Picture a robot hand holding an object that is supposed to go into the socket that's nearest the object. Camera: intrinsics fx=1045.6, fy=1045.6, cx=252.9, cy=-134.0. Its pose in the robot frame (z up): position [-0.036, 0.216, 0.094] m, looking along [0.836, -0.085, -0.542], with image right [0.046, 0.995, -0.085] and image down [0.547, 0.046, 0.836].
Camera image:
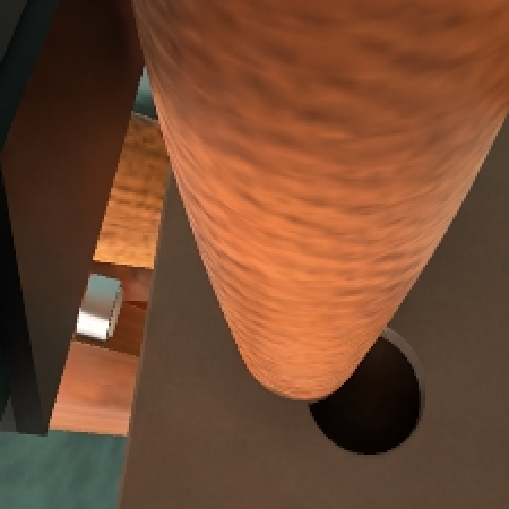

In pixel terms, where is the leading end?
x=299, y=347

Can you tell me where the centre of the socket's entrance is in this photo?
x=365, y=385

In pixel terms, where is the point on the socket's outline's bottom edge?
x=369, y=455

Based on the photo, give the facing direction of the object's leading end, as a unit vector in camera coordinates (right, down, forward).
[0.01, 0.60, 0.80]

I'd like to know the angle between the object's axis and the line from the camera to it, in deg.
12

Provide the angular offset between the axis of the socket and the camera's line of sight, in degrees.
7

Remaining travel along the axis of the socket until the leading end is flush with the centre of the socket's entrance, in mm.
Hard to tell from nearly end-on: probably 0 to 18 mm. A look from the side would help.

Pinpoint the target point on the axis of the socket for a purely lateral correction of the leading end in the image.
x=366, y=383

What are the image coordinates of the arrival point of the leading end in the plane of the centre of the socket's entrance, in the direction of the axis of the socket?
x=299, y=350

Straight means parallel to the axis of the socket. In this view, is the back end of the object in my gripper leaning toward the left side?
No

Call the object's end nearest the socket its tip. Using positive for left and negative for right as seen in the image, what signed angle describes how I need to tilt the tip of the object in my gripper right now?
-2°

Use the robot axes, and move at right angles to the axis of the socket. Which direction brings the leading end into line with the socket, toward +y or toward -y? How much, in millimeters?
11 mm +y

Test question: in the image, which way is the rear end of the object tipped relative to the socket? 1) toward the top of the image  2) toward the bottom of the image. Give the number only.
1

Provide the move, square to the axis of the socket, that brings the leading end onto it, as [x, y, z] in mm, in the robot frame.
[0.0, 11.0, 4.4]

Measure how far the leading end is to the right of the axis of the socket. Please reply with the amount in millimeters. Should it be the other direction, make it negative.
-11

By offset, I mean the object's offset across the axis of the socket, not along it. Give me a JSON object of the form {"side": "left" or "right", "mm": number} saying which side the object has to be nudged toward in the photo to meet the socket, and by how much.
{"side": "right", "mm": 11}

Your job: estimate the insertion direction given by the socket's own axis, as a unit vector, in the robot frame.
[1.00, 0.00, 0.00]

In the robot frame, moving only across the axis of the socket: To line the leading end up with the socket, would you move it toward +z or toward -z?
+z

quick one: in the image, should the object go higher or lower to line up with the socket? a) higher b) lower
b

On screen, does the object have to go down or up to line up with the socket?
Down

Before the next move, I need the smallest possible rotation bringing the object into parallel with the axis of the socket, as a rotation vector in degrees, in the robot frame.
[0, 4, 2]

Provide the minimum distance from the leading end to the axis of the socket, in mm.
12
